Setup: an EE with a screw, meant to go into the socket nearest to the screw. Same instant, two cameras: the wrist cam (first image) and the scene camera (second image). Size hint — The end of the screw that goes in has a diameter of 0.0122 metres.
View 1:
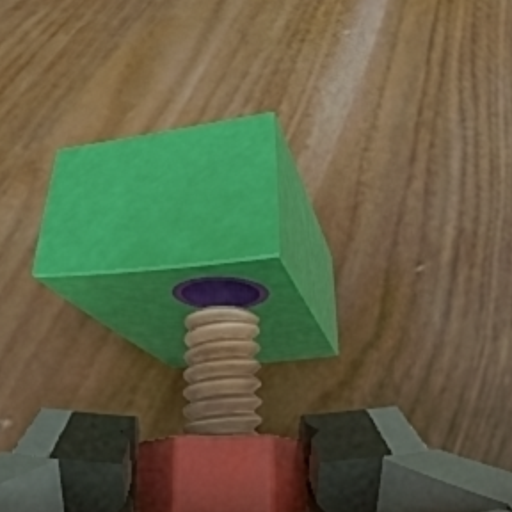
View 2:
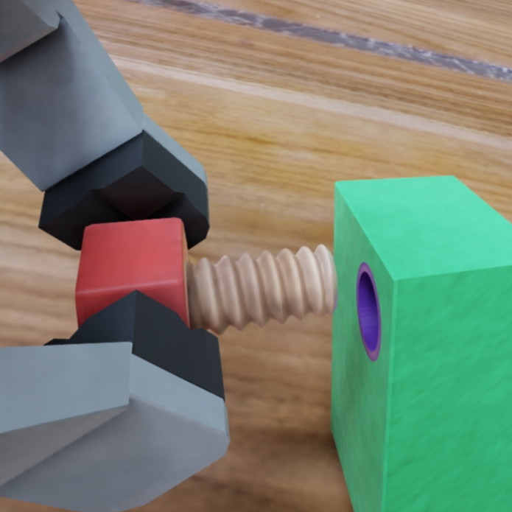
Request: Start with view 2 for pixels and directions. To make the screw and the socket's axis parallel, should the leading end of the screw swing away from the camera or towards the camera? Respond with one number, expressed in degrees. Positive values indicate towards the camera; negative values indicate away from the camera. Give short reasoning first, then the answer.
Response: Leading end at [331, 279]
30 mm back along its center line: [122, 309]
If it were straight, that would be at [123, 305]
The difference has a component of 0.6 px towards the camera
At about 1.12 px/mm, that's 0.6 / 1.12 = 0.5 mm
Its back end leans asin(0.5 / 30) = 1° that way, so its leading end points away from the camera
Answer: 1
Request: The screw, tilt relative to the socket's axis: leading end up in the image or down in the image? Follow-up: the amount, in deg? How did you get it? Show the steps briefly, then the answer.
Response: Leading end at [331, 279]
30 mm back along its center line: [122, 309]
If it were straight, that would be at [123, 305]
The difference has a component of 4.1 px down in the image
At about 6.98 px/mm, that's 4.1 / 6.98 = 0.6 mm
Its back end leans asin(0.6 / 30) = 1° that way, so its leading end points up in the image
Answer: 1 degree up
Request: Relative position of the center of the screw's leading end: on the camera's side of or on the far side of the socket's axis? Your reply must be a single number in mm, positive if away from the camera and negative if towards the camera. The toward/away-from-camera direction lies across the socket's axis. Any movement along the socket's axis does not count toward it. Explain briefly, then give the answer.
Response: View 2: leading end at [331, 279], socket at [367, 311]
View 1: leading end at [222, 315], socket at [220, 294]
Let g be the gap along the axis, d the offset away from view 2's camera, and s the offset downward in view 2
s ≈ -6.2 mm
In view 2 it looks 5.4 mm out along the axis: 0.97 g + 0.23 d + 0.01 s = 5.4
In view 1 it looks 0.3 mm across the axis (right is positive): -0.65 d + 0.76 s = 0.3
Solving: g = 7.5 mm, d = -7.7 mm
Answer: -7.7
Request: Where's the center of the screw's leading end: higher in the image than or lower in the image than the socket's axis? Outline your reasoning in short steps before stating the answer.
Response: Leading end at [331, 279], socket at [367, 311]
Gap along the axis ≈ 7.4 mm
Pushed straight in, it lands at [374, 274]
Its miss has a component of 35.4 px up in the image
Scale that way ≈ 5.66 px/mm
Offset = 35.4 / 5.66 = 6.3 mm
Answer: Higher
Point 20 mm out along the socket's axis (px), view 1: [218, 399]
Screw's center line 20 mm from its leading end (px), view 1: [222, 434]
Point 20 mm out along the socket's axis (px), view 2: [251, 328]
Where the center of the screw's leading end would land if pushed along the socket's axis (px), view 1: [222, 274]
